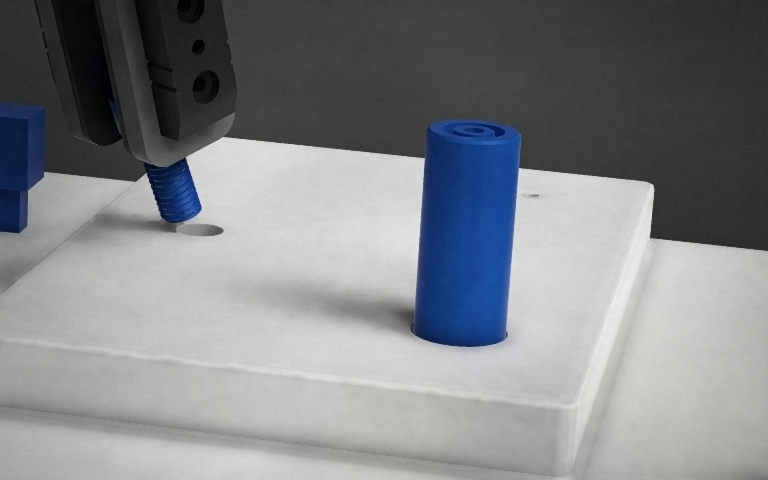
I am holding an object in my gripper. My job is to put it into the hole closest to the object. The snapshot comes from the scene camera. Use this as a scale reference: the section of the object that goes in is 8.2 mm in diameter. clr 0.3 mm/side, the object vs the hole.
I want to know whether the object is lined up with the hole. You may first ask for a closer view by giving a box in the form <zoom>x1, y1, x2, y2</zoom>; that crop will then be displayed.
<zoom>130, 110, 300, 280</zoom>
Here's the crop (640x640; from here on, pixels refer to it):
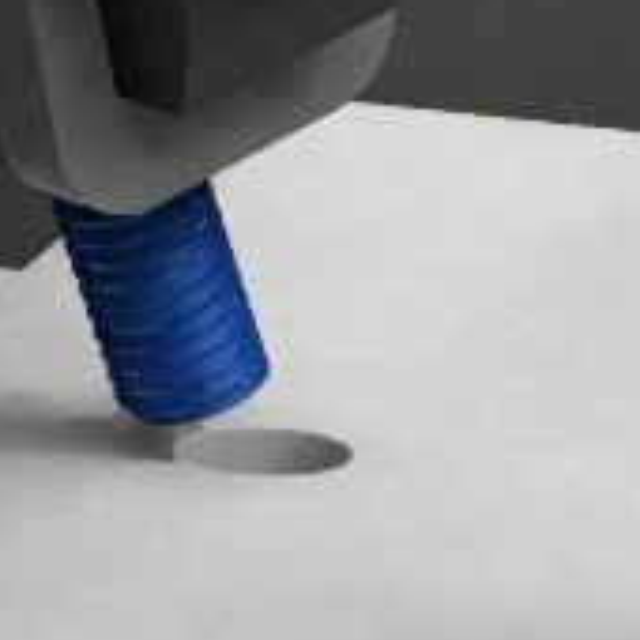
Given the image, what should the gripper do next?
Swing the object's back end 18° right and 15° away from the camera, pivoting on its lower end. Move the object 3.7 mm right and 0.7 mm away from the camera. Then guide it straight in.
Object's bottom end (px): (193, 384)
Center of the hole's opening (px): (263, 449)
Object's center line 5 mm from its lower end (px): (166, 303)
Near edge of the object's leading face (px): (198, 423)
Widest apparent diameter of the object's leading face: 158 px
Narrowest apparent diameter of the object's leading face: 77 px
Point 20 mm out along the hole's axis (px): (278, 74)
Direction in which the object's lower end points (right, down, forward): [0.23, 0.82, 0.52]
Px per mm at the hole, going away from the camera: 5.3
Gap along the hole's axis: 3.6 mm
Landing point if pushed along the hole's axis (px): (191, 450)
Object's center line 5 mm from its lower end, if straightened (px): (197, 290)
